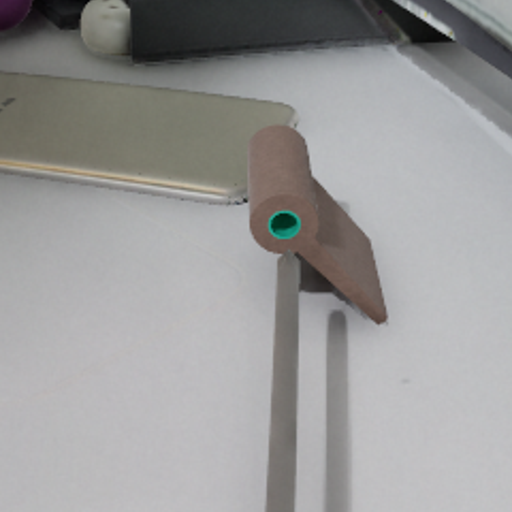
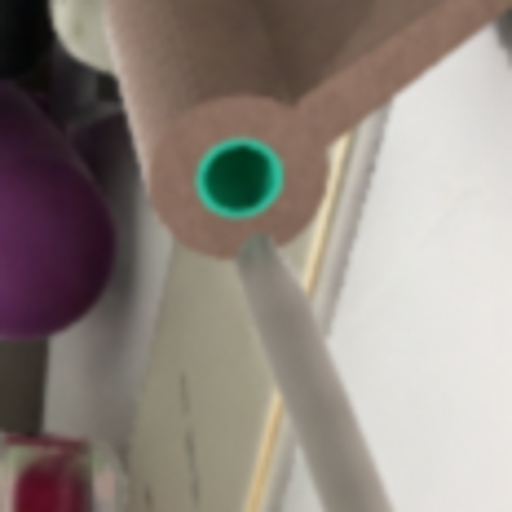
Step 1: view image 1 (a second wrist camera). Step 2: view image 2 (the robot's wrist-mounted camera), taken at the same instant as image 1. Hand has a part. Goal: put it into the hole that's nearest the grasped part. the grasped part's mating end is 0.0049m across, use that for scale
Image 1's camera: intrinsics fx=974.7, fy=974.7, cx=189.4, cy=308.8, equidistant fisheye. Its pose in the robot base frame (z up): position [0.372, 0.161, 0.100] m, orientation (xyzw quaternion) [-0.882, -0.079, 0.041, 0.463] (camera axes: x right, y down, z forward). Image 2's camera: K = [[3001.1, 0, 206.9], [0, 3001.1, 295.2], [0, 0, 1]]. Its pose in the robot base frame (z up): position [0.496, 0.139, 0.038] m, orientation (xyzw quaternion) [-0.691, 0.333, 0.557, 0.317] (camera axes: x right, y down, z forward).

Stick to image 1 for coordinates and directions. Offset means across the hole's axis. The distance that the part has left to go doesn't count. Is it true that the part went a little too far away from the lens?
No

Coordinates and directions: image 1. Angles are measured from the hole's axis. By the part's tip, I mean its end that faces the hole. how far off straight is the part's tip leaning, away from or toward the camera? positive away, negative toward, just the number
-2.9°

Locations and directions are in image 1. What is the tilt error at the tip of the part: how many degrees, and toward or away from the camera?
2.9° toward the camera

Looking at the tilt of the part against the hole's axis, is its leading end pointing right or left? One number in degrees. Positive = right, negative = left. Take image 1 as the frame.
3.8

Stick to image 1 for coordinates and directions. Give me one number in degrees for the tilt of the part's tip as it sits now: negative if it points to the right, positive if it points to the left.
-3.8°

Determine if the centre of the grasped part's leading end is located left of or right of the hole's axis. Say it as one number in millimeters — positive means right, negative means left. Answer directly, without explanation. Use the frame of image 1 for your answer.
0.4
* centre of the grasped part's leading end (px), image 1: (288, 250)
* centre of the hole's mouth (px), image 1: (284, 224)
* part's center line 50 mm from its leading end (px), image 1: (284, 409)
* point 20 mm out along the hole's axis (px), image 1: (288, 271)
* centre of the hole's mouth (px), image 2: (239, 178)
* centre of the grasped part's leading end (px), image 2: (252, 237)
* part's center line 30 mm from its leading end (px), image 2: (328, 435)
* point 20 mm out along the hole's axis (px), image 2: (273, 282)
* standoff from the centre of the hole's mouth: 12.3 mm
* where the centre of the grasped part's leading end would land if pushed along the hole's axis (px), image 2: (232, 174)
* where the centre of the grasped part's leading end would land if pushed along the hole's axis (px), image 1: (285, 222)
